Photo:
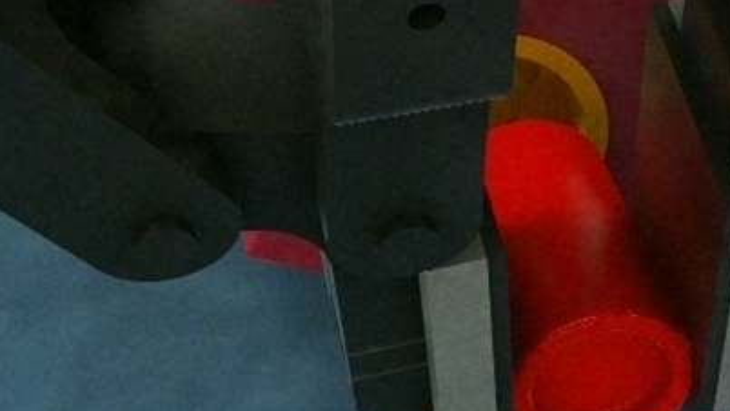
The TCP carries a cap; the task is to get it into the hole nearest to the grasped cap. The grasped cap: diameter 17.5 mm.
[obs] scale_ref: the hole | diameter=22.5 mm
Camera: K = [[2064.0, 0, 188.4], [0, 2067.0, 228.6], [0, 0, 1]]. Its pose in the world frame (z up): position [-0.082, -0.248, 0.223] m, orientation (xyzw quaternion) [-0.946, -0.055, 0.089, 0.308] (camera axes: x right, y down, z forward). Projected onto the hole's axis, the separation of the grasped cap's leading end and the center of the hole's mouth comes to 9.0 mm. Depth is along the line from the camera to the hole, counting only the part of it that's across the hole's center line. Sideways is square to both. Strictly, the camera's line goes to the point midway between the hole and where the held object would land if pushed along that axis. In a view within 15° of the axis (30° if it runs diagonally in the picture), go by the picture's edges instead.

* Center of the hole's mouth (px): (482, 148)
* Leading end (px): (520, 187)
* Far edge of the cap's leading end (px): (547, 245)
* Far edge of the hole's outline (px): (518, 226)
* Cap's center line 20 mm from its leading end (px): (571, 311)
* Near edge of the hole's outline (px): (444, 66)
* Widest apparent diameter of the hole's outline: 214 px
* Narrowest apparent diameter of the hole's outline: 175 px
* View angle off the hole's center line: 34°
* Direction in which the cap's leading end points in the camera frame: [-0.11, -0.61, 0.79]
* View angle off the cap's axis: 39°
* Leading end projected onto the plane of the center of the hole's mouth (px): (499, 142)
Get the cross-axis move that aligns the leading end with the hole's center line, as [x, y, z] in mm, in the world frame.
[-1.8, -0.7, -0.3]
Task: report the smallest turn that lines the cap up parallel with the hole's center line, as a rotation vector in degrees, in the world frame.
[-4, -1, 1]
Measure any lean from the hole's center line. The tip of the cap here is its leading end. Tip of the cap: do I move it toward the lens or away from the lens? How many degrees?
Away from the lens, 4°
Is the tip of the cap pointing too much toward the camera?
Yes
